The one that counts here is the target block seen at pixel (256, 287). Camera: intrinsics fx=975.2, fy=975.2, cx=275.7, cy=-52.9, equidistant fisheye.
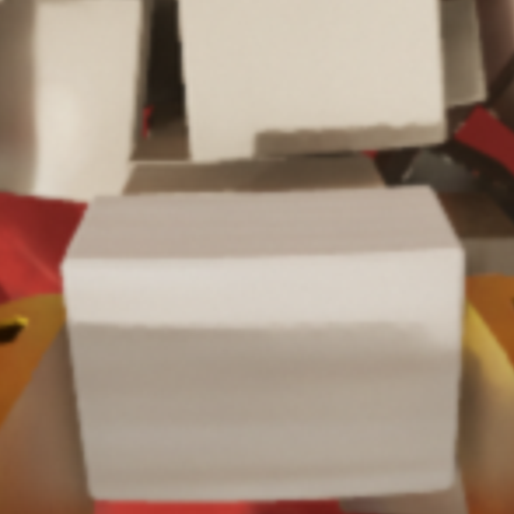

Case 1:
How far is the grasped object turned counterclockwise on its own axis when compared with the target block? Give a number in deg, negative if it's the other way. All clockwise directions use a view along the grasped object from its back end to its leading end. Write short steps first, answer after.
Across its leading end, its midline runs from [101, 308] to [430, 298]
Matched to the target block, that would run from [101, 309] to [430, 296]
So it's rolled about 1° clockwise
=> -1
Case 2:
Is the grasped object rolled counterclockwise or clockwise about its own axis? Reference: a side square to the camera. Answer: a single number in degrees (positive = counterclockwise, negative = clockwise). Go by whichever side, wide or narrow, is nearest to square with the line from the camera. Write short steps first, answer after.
Across its leading end, its midline runs from [101, 308] to [430, 298]
Square to the camera, that would run from [101, 306] to [430, 300]
So it's rolled about 1° counterclockwise
=> 1
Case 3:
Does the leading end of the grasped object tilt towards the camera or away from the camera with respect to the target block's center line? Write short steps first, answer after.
If it were straight, the grasped object would be seen about 23° from end-on
It's seen about 27° from end-on
Its back end leans 27 - 23 = 4° away from the camera, so its leading end points towards the camera
=> towards
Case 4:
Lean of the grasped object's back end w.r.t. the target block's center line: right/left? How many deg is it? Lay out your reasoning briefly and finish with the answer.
Leading end at [265, 306]
10 mm back along its center line: [266, 352]
If it were straight, that would be at [267, 345]
The difference has a component of 1.4 px left
At about 10.26 px/mm, that's 1.4 / 10.26 = 0.1 mm
Its back end leans asin(0.1 / 10) = 1° that way, so its leading end points right
=> left, 1°
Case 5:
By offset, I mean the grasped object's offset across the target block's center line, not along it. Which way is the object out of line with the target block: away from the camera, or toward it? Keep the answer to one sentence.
It is out of line toward the camera.
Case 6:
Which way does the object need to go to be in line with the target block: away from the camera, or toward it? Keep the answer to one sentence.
It needs to go away from the camera.
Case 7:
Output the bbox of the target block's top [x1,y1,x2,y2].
[115, 183, 391, 380]
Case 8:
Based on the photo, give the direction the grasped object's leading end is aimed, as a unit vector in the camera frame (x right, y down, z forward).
[-0.02, -0.10, 0.99]
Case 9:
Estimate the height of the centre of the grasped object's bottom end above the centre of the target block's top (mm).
24.7 mm
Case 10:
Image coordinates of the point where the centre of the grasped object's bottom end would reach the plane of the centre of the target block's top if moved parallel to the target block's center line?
[261, 234]
